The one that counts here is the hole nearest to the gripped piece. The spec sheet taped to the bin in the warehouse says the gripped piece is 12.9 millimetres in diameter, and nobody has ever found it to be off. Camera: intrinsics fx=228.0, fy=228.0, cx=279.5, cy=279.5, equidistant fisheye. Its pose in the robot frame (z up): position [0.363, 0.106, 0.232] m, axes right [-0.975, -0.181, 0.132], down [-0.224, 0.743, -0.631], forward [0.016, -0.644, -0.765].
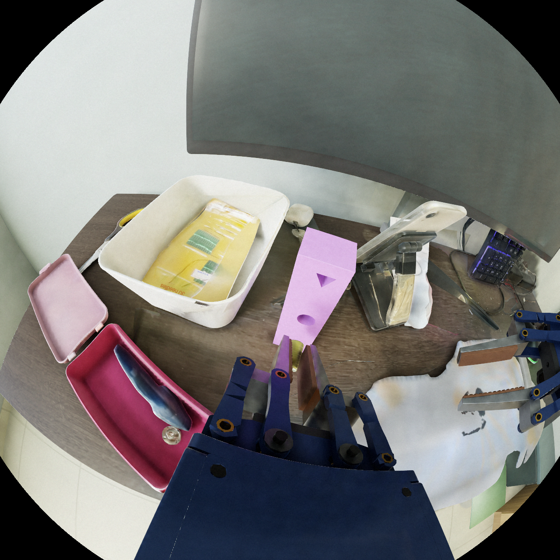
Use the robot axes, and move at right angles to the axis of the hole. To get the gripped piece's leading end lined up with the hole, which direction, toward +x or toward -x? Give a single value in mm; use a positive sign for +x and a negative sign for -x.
-2.8
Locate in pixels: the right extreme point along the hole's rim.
[315, 322]
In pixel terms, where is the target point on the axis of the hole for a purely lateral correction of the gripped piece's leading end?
[299, 343]
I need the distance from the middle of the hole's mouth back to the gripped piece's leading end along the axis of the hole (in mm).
23.0
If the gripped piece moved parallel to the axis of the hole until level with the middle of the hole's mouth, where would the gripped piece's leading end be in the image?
[303, 319]
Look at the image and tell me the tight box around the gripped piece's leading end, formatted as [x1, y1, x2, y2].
[288, 339, 304, 345]
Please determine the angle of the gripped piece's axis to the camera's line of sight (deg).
70
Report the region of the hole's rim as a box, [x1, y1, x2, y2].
[296, 314, 315, 325]
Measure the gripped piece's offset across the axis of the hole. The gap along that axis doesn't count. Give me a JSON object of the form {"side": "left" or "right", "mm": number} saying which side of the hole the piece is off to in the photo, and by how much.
{"side": "left", "mm": 2.8}
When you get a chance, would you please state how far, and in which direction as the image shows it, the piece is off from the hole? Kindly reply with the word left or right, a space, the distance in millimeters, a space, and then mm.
left 2.8 mm
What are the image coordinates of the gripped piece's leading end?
[296, 342]
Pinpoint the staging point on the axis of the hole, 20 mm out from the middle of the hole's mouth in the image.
[300, 340]
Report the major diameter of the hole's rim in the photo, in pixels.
19
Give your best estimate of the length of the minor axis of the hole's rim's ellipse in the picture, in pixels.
10
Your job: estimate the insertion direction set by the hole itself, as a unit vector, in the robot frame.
[-0.10, -0.99, 0.00]
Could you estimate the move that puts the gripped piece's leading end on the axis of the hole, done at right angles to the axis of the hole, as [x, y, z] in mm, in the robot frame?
[-2.8, 0.3, -0.1]
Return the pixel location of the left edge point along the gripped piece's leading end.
[288, 340]
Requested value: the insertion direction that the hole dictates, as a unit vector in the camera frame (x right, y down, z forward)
[0.28, -0.72, 0.64]
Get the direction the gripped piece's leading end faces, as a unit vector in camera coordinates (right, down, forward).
[0.28, -0.79, 0.55]
